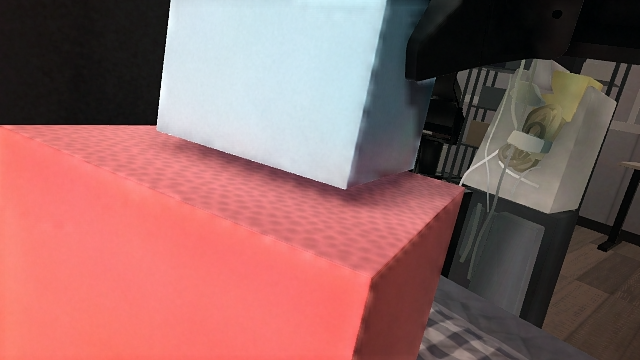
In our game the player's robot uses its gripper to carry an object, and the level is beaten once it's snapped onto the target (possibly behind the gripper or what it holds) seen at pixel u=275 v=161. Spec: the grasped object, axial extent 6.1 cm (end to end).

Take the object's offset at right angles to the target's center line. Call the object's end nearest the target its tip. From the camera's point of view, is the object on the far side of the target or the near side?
The far side

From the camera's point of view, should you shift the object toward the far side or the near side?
The near side

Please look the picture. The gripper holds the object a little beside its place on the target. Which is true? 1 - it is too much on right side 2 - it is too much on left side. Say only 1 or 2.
1

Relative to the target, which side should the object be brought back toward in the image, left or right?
Left
